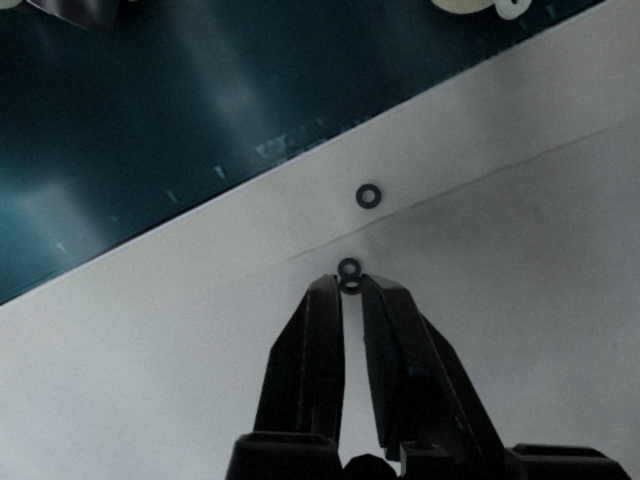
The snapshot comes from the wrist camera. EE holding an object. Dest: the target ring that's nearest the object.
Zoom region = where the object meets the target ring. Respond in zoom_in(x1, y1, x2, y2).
zoom_in(300, 230, 400, 330)
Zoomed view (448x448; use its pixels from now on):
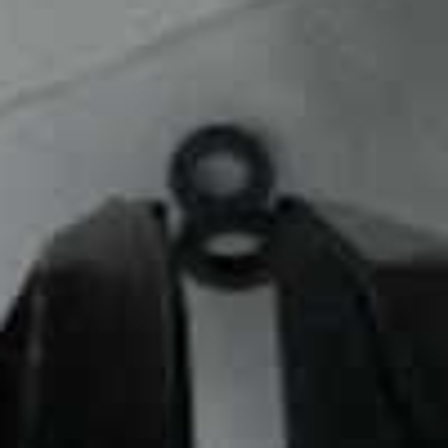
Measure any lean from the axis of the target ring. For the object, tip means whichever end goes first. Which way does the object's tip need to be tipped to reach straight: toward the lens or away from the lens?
Away from the lens, by 24.0°.
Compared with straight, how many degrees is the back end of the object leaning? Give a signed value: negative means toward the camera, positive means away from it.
+24.0°
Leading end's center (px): (232, 235)
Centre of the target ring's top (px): (221, 180)
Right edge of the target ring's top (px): (274, 175)
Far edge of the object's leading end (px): (237, 273)
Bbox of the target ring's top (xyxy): [168, 131, 274, 228]
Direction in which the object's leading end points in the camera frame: [0.04, -0.65, 0.76]
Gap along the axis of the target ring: 11.7 mm
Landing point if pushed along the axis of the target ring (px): (226, 180)
